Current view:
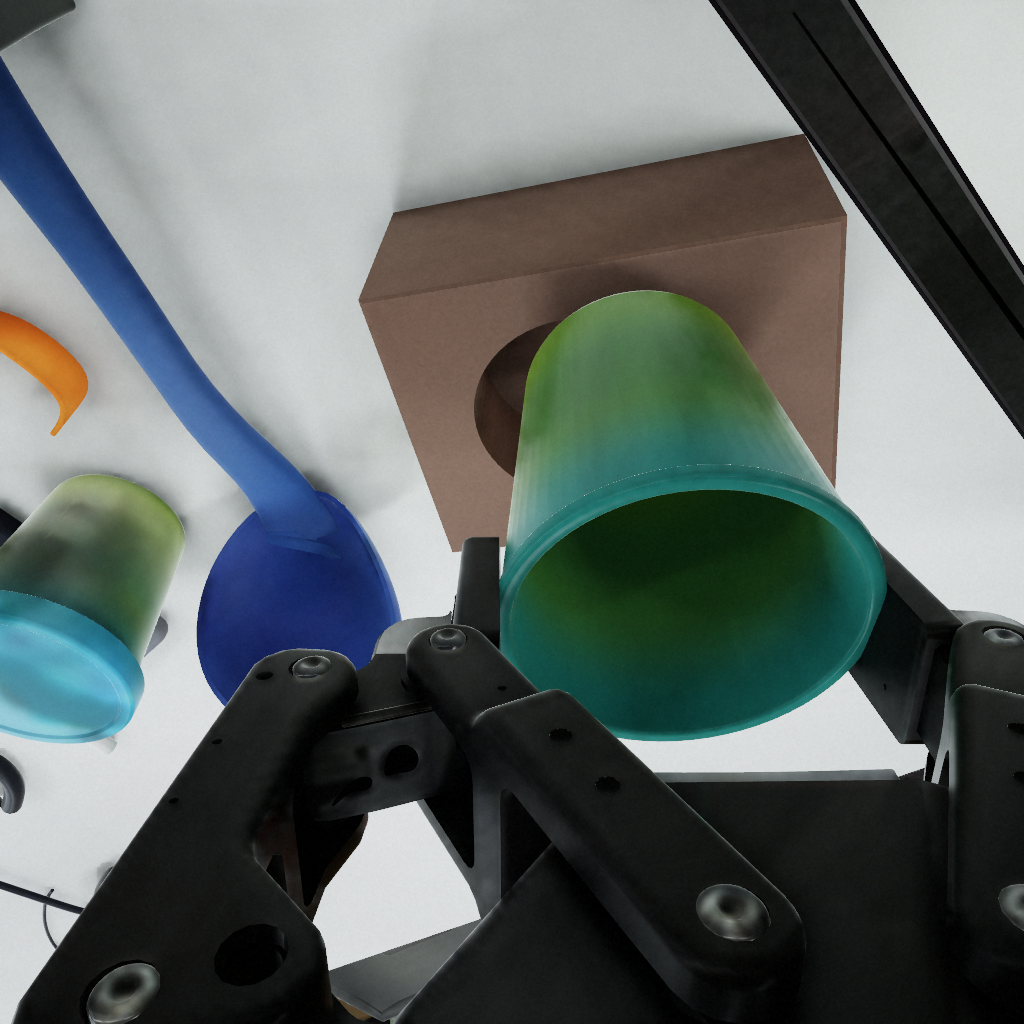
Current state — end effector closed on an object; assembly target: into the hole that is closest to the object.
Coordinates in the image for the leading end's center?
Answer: [634, 387]
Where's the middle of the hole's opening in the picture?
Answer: [583, 415]
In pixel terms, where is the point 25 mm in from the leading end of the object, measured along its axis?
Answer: [647, 450]
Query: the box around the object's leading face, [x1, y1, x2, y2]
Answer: [527, 288, 742, 472]
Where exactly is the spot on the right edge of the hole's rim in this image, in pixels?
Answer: [695, 411]
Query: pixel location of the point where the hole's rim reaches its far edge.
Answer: [587, 497]
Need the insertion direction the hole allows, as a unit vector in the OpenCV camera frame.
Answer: [0.07, -0.68, 0.73]
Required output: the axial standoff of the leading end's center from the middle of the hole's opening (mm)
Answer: 12 mm
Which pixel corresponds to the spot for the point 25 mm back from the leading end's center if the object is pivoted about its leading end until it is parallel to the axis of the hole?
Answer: [638, 453]
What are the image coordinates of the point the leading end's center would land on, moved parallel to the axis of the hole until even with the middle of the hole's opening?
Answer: [632, 359]
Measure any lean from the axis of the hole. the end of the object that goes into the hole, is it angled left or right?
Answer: left
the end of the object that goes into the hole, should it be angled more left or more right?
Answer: right
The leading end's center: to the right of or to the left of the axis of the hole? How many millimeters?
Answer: Right, 13 mm
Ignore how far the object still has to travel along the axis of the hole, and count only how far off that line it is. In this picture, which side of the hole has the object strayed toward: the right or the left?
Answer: It has strayed toward the right.
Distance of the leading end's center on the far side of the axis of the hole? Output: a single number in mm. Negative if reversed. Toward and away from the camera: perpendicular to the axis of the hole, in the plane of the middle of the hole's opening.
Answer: -17
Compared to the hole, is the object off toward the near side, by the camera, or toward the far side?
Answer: Toward the near side, 17 mm.
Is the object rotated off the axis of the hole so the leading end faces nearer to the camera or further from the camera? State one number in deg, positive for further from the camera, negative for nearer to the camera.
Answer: 1.7
